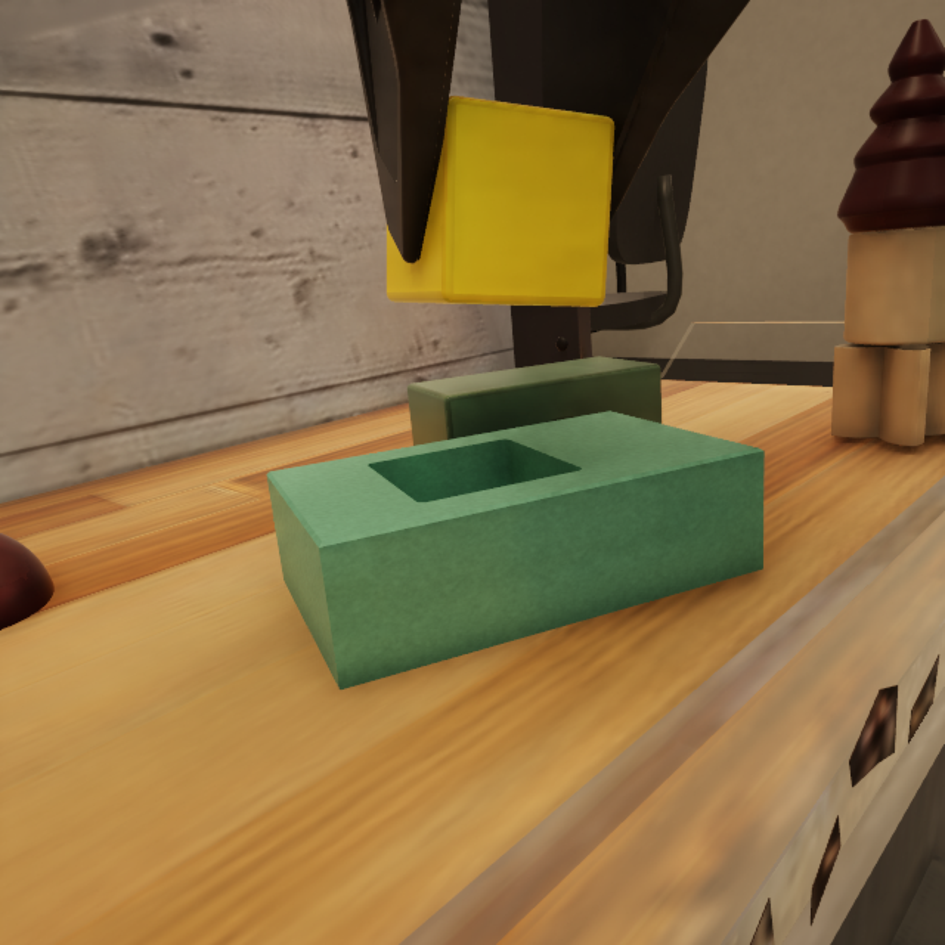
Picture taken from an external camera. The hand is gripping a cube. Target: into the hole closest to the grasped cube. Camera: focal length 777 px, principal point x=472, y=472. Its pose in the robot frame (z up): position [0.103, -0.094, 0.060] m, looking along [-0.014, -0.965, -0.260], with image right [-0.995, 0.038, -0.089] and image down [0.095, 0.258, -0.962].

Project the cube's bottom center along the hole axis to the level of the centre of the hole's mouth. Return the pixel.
x=503, y=467
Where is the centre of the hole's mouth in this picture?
x=468, y=466
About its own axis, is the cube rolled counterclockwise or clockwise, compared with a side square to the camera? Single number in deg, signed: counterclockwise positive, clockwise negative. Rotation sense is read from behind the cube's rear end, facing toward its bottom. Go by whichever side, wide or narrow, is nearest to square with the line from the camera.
+25
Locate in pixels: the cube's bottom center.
x=489, y=304
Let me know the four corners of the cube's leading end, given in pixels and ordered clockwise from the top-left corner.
x=384, y=302, x=444, y=303, x=607, y=306, x=523, y=305
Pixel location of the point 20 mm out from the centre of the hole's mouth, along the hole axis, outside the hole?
x=458, y=359
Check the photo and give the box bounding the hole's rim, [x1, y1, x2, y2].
[366, 438, 585, 503]
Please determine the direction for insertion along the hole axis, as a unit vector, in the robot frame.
[0.00, 0.00, -1.00]
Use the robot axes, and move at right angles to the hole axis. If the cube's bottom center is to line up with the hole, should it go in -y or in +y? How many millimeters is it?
-y, 3 mm
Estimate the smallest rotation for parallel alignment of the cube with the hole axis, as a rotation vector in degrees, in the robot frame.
[-3, 6, 0]
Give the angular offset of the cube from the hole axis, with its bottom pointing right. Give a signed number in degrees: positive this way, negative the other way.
-6
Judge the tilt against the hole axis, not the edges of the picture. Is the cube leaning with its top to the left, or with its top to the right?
Top to the right
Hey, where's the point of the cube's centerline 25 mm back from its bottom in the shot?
x=493, y=150
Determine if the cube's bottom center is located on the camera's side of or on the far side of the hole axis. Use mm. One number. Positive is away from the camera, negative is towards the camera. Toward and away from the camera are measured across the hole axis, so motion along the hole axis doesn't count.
-3
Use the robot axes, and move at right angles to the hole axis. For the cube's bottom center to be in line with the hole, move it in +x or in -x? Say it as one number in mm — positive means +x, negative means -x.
+6
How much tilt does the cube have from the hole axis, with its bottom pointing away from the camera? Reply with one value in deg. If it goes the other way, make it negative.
-3
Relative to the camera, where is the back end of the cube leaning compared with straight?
Away from the camera
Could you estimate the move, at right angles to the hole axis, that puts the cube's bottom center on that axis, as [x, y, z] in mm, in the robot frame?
[6.2, -2.9, 0.0]
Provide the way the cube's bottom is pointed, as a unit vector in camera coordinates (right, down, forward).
[-0.02, 0.98, 0.21]
